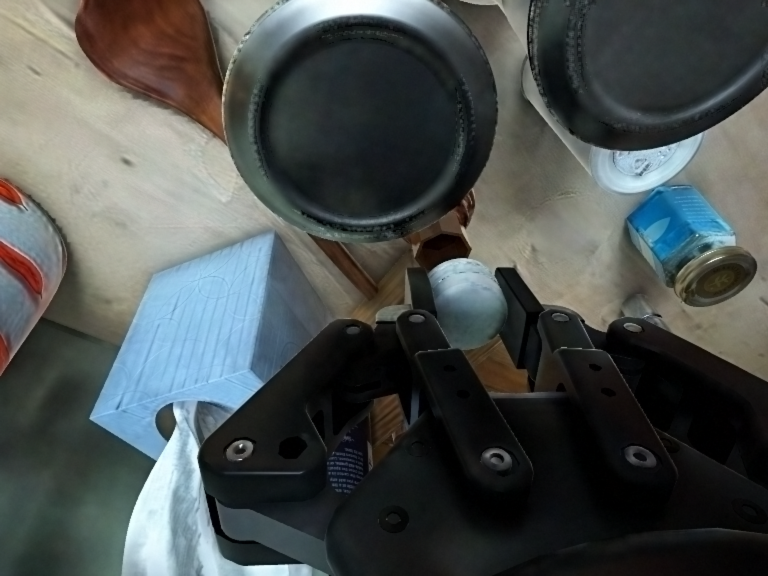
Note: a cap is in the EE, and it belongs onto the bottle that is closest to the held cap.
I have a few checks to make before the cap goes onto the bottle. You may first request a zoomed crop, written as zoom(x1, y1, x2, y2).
zoom(360, 190, 550, 380)
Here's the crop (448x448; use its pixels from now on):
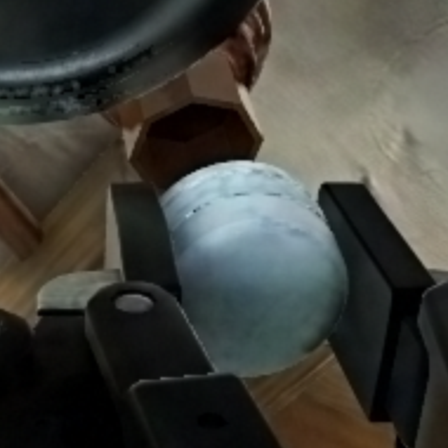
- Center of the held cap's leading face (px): (232, 240)
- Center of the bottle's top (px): (195, 150)
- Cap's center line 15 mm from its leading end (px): (250, 289)
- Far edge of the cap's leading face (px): (252, 312)
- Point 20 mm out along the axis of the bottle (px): (215, 224)
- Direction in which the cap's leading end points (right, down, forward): [-0.04, -0.48, 0.88]
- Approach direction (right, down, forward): [-0.07, -0.68, 0.73]
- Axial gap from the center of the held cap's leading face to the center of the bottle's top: 24.6 mm
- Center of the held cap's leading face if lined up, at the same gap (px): (220, 243)
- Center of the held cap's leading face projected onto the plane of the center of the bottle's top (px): (206, 147)
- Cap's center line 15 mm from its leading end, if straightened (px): (251, 307)

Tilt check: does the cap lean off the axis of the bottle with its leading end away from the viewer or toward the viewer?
Away

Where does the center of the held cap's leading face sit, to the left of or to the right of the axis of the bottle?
Right

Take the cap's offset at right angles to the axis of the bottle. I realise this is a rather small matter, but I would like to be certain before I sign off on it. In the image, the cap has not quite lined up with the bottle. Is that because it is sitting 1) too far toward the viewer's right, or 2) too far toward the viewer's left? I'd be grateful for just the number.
1
